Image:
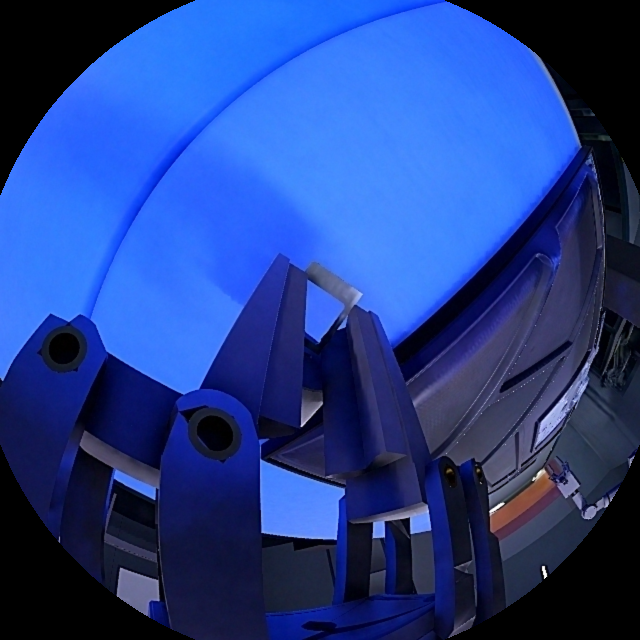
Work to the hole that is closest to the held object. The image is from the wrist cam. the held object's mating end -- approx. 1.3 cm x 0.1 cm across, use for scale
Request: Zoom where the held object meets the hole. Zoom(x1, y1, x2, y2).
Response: zoom(250, 260, 360, 370)
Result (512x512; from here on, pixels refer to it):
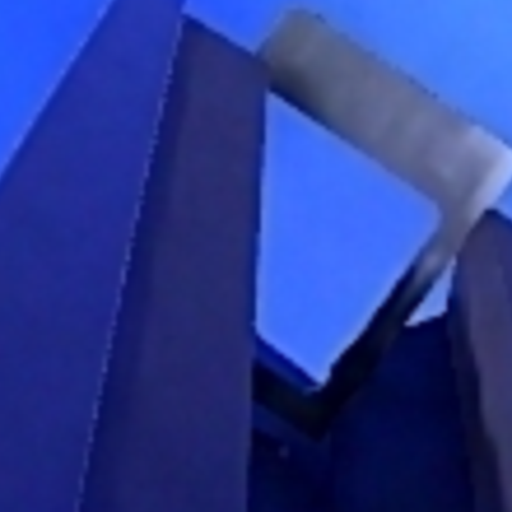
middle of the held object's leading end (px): (254, 398)
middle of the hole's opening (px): (213, 416)
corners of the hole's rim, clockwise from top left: (137, 372), (285, 443), (288, 458), (136, 388)
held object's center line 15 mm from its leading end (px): (356, 254)
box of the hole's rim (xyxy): [136, 372, 288, 458]
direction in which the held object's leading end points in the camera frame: [-0.56, 0.80, 0.24]
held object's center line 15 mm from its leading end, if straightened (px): (354, 256)
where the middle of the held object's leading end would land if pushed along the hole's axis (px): (240, 418)

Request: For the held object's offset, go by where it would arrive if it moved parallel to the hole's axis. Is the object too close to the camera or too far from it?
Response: Too far

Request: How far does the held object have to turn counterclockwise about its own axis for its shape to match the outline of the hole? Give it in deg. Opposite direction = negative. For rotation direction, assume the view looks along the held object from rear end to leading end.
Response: 18

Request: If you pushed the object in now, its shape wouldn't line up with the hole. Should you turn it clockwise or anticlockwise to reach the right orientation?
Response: Turn it anticlockwise.

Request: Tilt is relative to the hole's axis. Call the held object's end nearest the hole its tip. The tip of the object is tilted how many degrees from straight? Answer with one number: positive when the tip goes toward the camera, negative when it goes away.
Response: +3°

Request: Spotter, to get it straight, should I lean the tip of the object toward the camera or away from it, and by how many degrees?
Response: Away from the camera, 3°

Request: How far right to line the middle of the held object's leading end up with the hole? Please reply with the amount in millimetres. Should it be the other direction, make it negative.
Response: -2

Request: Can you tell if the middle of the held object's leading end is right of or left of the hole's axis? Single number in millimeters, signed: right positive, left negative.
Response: 2

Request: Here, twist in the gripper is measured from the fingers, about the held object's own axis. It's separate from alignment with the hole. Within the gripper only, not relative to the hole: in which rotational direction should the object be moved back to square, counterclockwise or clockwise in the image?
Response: Counterclockwise
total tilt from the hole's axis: 3°
